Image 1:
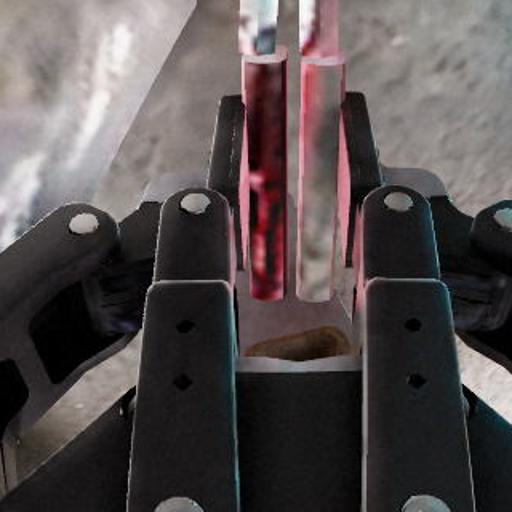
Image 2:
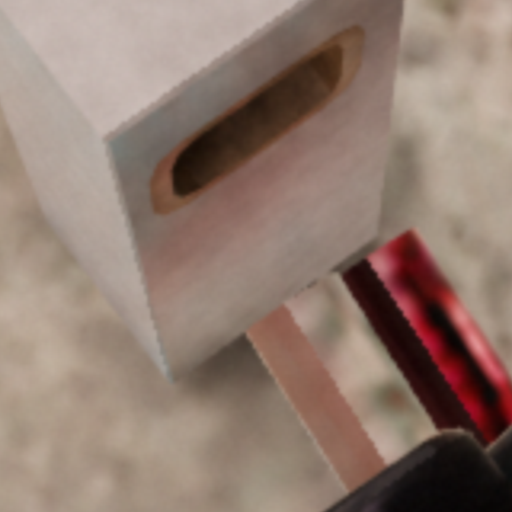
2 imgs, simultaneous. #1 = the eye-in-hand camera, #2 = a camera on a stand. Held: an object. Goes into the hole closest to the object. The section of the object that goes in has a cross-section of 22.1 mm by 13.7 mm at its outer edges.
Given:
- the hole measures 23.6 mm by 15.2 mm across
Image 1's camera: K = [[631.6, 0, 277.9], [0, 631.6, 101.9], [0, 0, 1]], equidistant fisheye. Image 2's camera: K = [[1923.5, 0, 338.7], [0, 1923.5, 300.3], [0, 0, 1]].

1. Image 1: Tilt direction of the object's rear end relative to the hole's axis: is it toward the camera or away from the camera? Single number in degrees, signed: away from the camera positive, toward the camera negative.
12

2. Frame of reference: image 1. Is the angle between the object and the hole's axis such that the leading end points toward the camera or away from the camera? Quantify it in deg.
12 degrees toward

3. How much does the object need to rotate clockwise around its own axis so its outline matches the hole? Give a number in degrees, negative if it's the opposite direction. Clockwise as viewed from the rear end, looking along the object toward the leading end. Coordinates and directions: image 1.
-18

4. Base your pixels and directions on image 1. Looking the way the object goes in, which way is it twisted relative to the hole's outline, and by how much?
Clockwise, 18°

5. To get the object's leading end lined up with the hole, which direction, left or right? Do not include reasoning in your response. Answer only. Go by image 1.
Right

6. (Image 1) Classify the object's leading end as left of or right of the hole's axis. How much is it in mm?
2.8 mm left

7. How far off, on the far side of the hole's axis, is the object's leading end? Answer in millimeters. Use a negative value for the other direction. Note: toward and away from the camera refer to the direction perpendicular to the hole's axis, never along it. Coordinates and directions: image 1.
14.0

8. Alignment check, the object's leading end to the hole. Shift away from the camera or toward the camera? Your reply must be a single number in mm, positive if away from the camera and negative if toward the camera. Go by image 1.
-14.0

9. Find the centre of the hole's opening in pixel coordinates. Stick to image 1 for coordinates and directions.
(300, 361)

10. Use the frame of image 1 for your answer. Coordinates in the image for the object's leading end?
(292, 285)

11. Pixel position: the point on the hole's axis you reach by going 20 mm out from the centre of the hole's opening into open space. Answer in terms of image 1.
(302, 317)

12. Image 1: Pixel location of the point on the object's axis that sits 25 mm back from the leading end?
(293, 205)

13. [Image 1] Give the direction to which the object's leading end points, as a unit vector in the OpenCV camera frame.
[0.00, 0.93, 0.37]

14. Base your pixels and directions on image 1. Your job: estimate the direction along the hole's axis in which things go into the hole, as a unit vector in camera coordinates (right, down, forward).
[0.01, 0.83, 0.55]

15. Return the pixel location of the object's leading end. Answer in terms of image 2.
(329, 278)

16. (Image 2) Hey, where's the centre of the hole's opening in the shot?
(258, 122)

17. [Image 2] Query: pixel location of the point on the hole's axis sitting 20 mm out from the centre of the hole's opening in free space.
(369, 260)

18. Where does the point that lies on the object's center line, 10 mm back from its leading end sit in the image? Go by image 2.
(376, 351)

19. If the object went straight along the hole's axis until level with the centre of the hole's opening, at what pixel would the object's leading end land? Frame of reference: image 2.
(248, 176)

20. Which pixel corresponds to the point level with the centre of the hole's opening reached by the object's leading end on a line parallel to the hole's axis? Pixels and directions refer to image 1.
(291, 320)

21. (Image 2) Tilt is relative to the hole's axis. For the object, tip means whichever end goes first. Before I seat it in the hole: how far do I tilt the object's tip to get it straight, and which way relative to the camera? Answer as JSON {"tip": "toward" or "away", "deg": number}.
{"tip": "away", "deg": 10}

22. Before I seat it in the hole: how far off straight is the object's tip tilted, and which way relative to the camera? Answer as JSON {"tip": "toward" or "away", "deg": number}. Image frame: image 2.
{"tip": "toward", "deg": 10}

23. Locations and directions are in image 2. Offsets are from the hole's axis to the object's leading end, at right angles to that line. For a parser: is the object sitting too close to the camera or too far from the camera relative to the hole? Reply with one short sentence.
It is too far from the camera.
